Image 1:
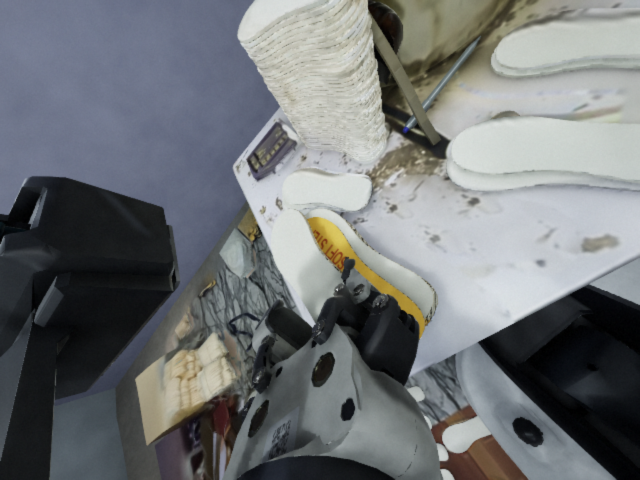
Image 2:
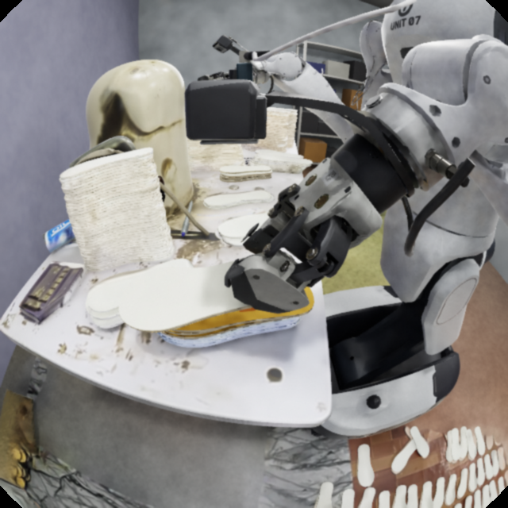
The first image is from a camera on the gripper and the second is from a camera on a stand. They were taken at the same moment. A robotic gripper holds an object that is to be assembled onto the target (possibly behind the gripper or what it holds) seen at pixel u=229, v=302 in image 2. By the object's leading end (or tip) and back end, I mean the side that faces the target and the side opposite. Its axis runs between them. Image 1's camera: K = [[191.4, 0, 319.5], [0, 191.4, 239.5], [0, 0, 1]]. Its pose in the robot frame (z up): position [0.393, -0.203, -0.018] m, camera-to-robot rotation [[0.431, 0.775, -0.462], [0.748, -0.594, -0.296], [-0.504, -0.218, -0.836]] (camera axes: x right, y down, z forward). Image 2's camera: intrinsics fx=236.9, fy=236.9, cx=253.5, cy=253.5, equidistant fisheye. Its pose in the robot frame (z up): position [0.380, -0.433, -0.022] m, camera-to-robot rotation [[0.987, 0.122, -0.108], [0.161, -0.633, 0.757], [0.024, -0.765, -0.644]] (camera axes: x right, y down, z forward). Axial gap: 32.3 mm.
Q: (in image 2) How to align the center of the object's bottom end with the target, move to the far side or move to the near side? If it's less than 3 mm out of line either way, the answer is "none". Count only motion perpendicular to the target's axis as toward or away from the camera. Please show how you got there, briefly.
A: Image 2: leading end at [199, 294], target at [229, 302]
Image 1: leading end at [304, 265], target at [340, 275]
Let g be the gap along the axis, d the offset away from image 2's camera, and s the offset to the right in image 2
s ≈ -29.1 mm
In image 2 it looks 10.0 mm out along the axis: 0.62 g + 0.78 d + 0.07 s = 10.0
In image 1 it looks 41.1 mm out along the axis: 0.41 g - 0.43 d - 0.8 s = 41.1
Solving: g = 32.5 mm, d = -10.4 mm
Final answer: far side

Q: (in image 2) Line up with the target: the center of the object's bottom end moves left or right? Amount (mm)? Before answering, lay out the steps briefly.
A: Leading end at [199, 294], target at [229, 302]
Gap along the axis ≈ 32.3 mm
Pushed straight on, it lands at [204, 313]
Its miss has a component of 26.7 px left
Scale that way ≈ 0.92 px/mm
Offset = 26.7 / 0.92 = 29.0 mm
Final answer: right, 29.0 mm

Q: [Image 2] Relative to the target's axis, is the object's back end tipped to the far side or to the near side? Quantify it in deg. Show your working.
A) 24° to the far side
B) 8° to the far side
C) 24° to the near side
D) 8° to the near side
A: Leading end at [199, 294]
10 mm back along its center line: [195, 289]
If it were straight, that would be at [198, 287]
The difference has a component of 1.1 px to the near side
At about 0.79 px/mm, that's 1.1 / 0.79 = 1.4 mm
Its back end leans asin(1.4 / 10) = 8° that way, so its leading end points to the far side
Final answer: D
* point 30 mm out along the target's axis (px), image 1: [328, 273]
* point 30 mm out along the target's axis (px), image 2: [227, 284]
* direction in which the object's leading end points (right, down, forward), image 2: [0.18, 0.62, 0.76]
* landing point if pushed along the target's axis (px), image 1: [319, 268]
